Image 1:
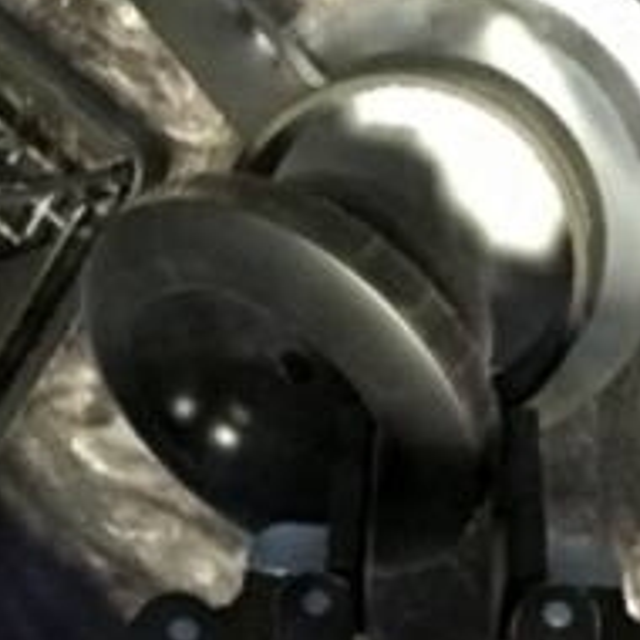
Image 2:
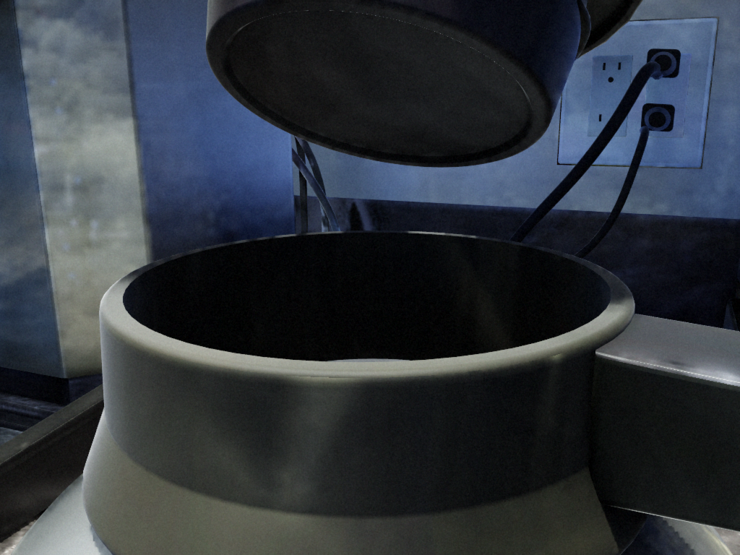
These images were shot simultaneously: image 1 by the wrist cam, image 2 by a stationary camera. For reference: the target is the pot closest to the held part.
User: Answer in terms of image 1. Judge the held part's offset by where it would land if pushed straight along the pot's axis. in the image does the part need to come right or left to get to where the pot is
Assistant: right
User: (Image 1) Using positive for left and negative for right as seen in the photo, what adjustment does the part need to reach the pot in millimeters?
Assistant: -1.9 mm
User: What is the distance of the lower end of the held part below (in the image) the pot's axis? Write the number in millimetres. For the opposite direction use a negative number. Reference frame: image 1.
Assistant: -0.4
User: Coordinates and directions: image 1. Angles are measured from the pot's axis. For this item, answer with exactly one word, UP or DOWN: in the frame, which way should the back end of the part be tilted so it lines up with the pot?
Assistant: UP
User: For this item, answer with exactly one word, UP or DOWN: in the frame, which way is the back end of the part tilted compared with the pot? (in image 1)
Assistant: DOWN
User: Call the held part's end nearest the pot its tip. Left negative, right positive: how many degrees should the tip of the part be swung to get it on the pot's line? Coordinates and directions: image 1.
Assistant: -18°
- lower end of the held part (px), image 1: [358, 298]
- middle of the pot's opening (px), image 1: [393, 268]
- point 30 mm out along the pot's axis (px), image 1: [370, 296]
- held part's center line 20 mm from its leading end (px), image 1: [311, 351]
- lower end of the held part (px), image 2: [375, 101]
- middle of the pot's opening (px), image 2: [367, 277]
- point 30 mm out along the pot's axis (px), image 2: [365, 122]
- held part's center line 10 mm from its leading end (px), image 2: [386, 53]
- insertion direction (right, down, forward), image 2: [0.01, 0.97, 0.25]
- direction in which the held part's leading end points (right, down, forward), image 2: [-0.20, 0.96, -0.19]
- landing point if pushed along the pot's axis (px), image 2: [376, 276]
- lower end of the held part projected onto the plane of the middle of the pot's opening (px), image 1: [385, 266]
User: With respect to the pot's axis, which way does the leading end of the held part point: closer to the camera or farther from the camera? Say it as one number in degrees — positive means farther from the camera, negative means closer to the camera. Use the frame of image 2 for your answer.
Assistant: -26
